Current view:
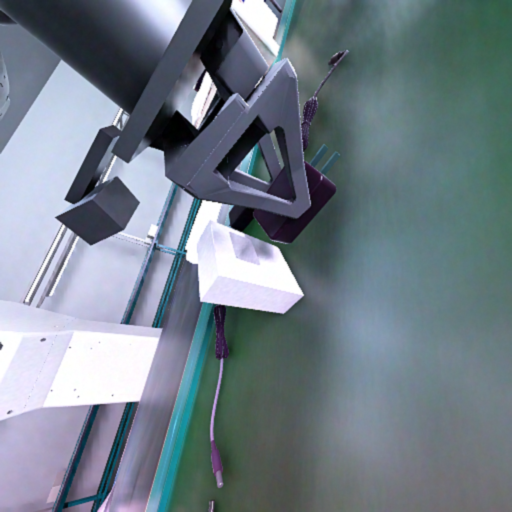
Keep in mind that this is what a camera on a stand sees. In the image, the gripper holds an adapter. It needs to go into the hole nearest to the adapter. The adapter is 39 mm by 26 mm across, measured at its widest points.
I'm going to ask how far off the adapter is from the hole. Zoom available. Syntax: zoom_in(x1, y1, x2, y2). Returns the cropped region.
zoom_in(160, 120, 330, 290)
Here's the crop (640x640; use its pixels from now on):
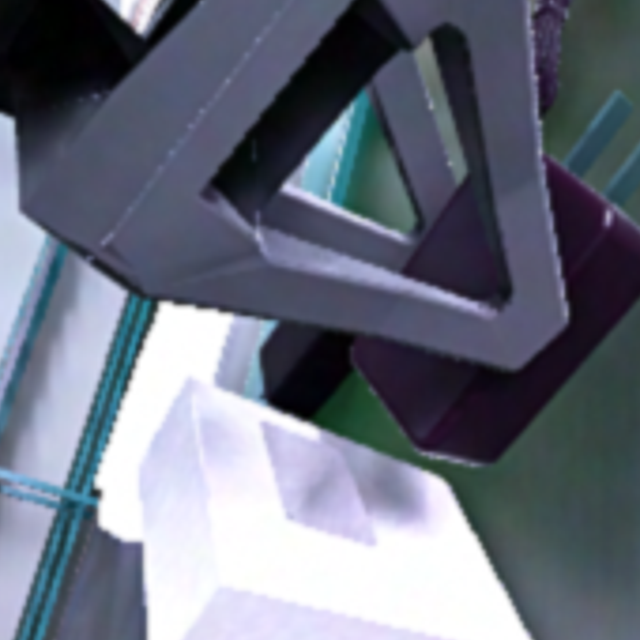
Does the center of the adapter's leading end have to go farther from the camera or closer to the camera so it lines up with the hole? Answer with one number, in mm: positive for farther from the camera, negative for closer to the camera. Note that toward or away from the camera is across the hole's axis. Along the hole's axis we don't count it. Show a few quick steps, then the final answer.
Leading end at [414, 414], hole at [317, 481]
Gap along the axis ≈ 27.4 mm
Pushed straight in, it lands at [351, 495]
Its miss has a component of 9.3 px farther from the camera
Scale that way ≈ 1.79 px/mm
Offset = 9.3 / 1.79 = 5.2 mm
So: -5.2
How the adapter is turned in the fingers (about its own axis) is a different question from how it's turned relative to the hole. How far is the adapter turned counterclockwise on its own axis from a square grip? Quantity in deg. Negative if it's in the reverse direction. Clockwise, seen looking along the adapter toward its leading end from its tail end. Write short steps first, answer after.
Across its leading end, its midline runs from [380, 369] to [452, 465]
Square in the fingers, that would run from [396, 376] to [434, 459]
So it's rolled about 18° counterclockwise
So: 18
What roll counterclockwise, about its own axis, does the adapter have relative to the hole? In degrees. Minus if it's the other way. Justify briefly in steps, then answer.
Across its leading end, its midline runs from [380, 369] to [452, 465]
Matched to the hole, that would run from [393, 374] to [438, 460]
So it's rolled about 14° counterclockwise
So: 14
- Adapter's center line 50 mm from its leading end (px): [555, 231]
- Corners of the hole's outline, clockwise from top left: [258, 418], [341, 450], [380, 550], [286, 521]
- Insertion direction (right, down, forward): [-0.55, 0.70, 0.46]
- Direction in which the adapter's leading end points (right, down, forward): [-0.55, 0.69, 0.47]
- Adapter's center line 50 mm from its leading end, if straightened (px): [554, 231]
